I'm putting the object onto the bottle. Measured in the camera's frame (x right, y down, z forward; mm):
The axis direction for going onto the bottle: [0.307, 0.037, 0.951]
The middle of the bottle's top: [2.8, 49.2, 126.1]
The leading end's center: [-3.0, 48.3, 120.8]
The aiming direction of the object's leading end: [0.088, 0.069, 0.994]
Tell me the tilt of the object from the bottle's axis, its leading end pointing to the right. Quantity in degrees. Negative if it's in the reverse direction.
-12.8

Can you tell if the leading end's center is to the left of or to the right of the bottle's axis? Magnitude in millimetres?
3.9 mm left

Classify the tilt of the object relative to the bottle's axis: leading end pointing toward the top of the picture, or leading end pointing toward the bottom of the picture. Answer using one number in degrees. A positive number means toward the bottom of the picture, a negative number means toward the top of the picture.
+1.7

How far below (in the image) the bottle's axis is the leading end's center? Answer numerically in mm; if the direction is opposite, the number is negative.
-0.7
